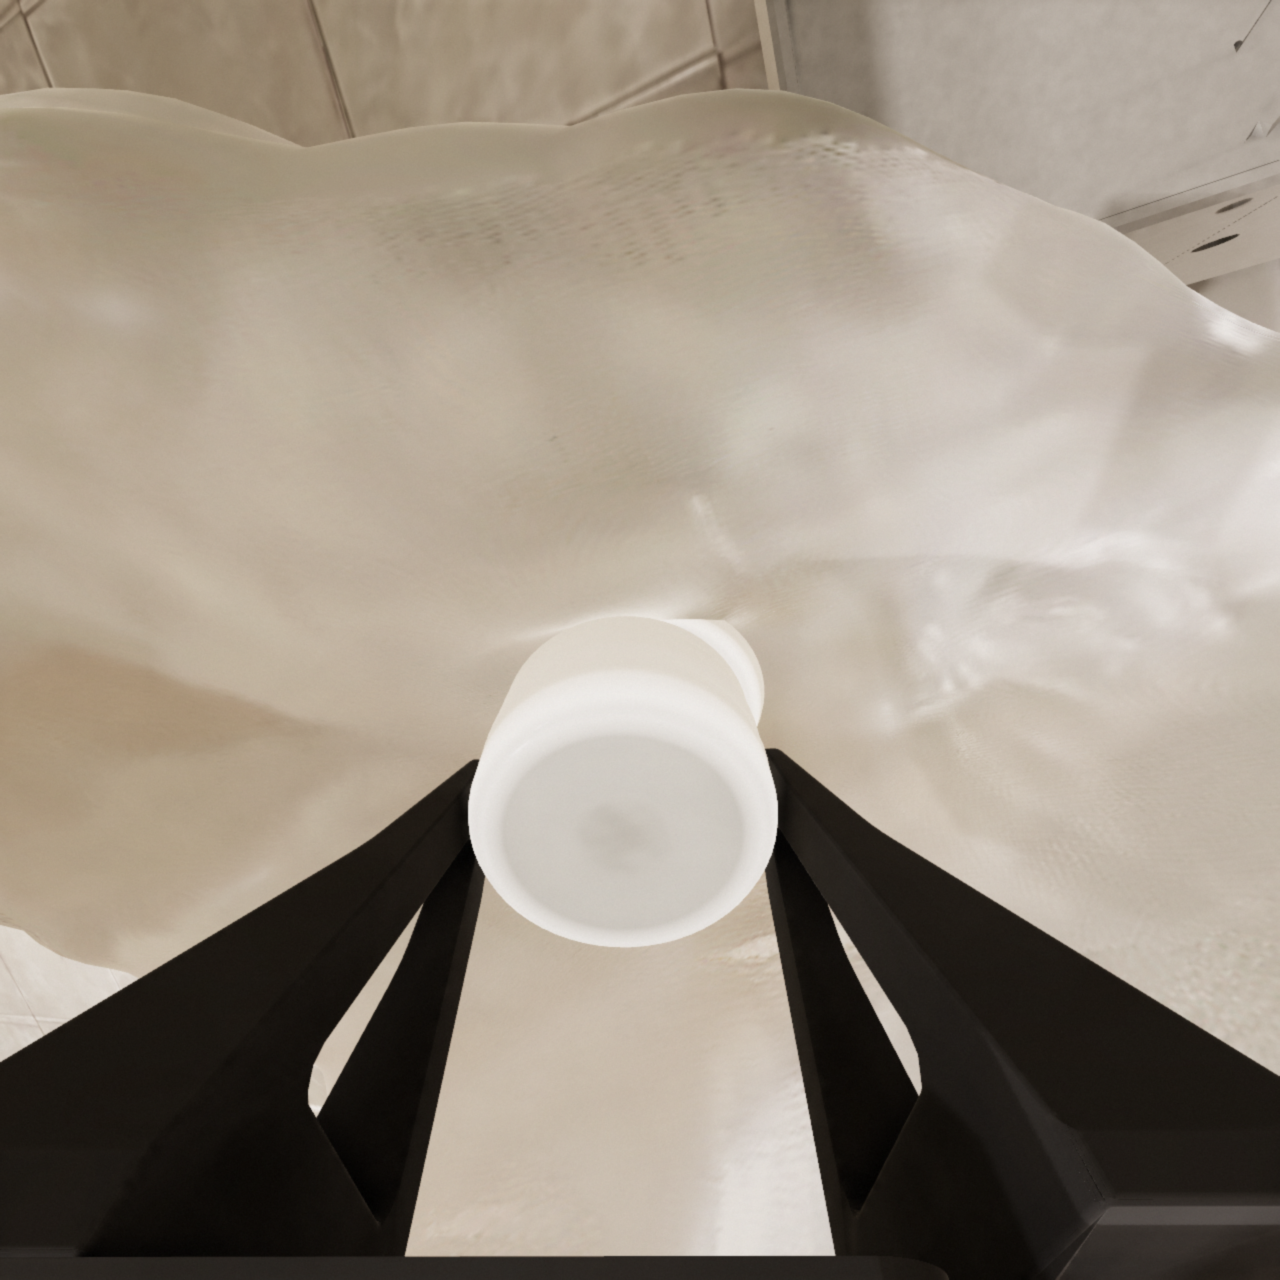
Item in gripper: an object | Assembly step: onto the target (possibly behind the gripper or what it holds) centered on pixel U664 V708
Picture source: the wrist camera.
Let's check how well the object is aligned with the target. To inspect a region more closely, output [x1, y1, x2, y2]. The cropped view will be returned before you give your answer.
[390, 480, 870, 960]
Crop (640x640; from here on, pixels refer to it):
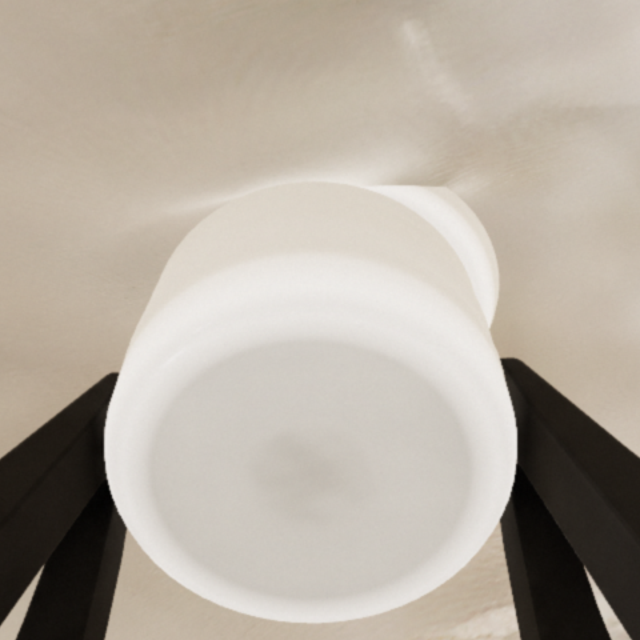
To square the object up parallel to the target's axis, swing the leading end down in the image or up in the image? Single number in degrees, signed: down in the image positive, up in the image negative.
6
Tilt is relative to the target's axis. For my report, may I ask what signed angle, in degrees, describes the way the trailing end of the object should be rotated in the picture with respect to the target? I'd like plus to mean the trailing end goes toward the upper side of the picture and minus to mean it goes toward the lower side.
+6°
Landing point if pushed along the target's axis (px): [372, 258]
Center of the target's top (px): [365, 304]
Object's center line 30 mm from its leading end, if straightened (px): [244, 431]
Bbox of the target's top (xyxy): [259, 192, 483, 408]
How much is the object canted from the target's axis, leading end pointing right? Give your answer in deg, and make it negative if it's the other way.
-16
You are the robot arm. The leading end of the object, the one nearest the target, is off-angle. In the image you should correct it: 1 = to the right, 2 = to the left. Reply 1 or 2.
1
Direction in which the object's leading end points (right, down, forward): [0.00, -0.37, 0.93]
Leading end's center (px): [315, 335]
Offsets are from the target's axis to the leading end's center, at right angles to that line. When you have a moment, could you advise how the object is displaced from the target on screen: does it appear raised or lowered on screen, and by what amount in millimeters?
Raised, 10.6 mm
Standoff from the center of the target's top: 39.7 mm
